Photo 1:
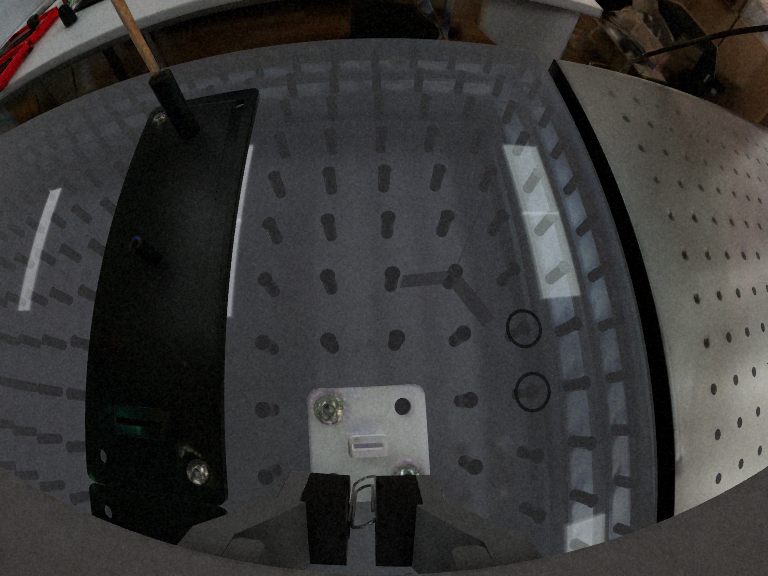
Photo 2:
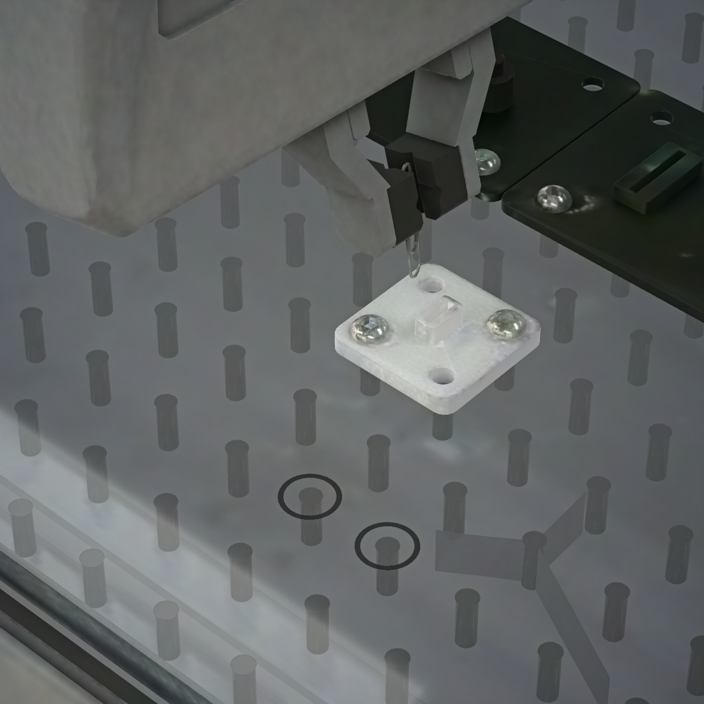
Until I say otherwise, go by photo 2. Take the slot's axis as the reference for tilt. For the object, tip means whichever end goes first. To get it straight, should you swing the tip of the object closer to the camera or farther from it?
farther
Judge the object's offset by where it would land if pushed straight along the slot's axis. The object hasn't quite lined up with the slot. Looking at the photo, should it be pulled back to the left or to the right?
It should be pulled back to the right.
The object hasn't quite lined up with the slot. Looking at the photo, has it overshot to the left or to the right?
It has overshot to the left.
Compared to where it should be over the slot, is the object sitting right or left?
left
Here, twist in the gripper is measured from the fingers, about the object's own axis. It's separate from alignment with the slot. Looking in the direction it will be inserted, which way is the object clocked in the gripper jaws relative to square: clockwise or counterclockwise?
Counterclockwise
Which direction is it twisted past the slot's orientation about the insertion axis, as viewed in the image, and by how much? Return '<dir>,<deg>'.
counterclockwise,21
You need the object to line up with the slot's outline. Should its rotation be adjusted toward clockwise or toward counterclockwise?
It should be adjusted toward clockwise.
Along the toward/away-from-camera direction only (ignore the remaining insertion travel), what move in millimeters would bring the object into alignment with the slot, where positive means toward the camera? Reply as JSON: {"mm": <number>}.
{"mm": 6.7}
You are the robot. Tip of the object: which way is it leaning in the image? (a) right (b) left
a
